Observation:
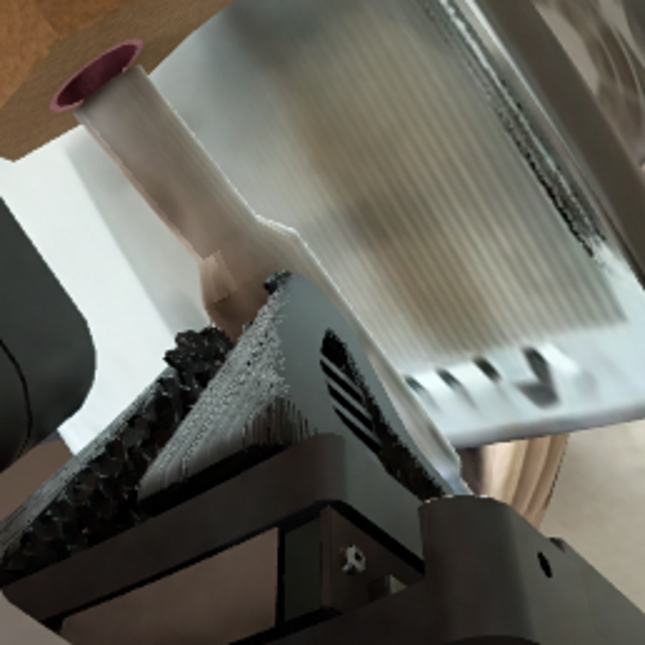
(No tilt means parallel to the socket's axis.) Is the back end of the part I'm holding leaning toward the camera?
No.
